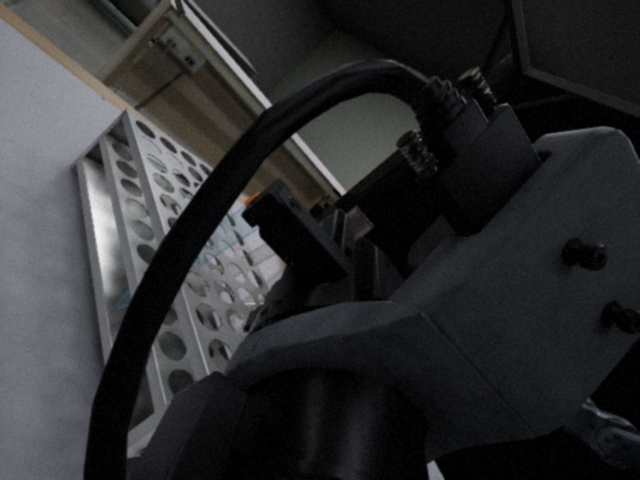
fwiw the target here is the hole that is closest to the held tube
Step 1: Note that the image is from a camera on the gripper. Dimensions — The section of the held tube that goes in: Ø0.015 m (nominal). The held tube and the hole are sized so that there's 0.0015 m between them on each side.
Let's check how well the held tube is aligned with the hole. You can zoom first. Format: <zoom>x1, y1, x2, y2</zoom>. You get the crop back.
<zoom>200, 280, 300, 380</zoom>
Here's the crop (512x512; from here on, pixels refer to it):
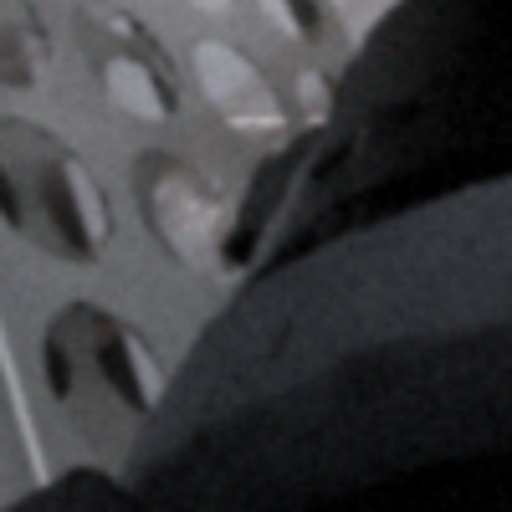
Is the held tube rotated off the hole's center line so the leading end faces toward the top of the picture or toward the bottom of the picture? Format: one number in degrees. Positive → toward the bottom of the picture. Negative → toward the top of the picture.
+1.7
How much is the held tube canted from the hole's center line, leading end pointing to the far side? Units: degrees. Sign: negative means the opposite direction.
-0.8
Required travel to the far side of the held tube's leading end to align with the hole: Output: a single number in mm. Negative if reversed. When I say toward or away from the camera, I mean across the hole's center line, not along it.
+5.5
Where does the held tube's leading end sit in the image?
(182, 217)
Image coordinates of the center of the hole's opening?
(187, 215)
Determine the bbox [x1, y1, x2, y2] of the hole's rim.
[130, 150, 241, 282]
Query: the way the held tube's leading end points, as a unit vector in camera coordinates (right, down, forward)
[-0.76, 0.63, 0.18]
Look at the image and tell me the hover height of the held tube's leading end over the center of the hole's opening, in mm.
2.4
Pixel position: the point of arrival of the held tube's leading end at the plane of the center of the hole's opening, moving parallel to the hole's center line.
(167, 228)
